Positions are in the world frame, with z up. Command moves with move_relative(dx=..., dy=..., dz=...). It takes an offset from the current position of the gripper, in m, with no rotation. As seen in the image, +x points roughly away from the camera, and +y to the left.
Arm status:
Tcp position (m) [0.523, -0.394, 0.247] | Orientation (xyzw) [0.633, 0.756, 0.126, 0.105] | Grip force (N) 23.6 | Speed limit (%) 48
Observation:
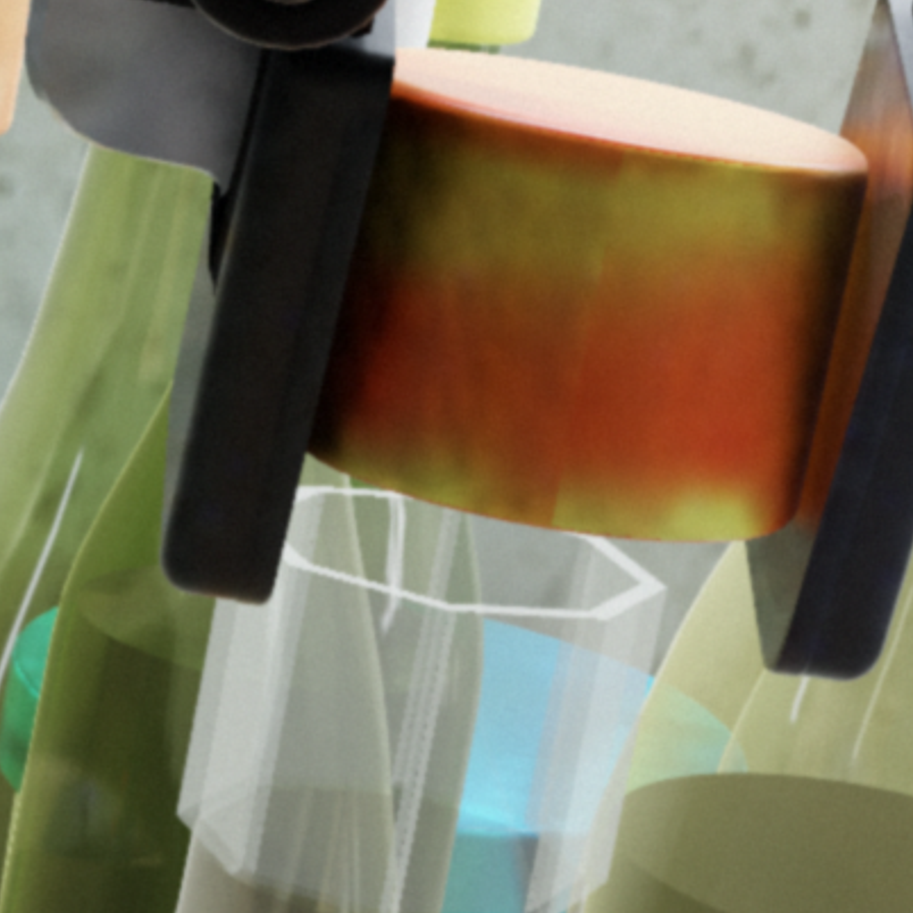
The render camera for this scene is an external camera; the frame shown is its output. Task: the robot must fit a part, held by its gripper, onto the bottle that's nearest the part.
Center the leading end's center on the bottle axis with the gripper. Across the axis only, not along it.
move_relative(dx=-0.001, dy=0.004, dz=0.000)
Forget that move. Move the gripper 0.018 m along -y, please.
move_relative(dx=0.000, dy=-0.018, dz=0.000)
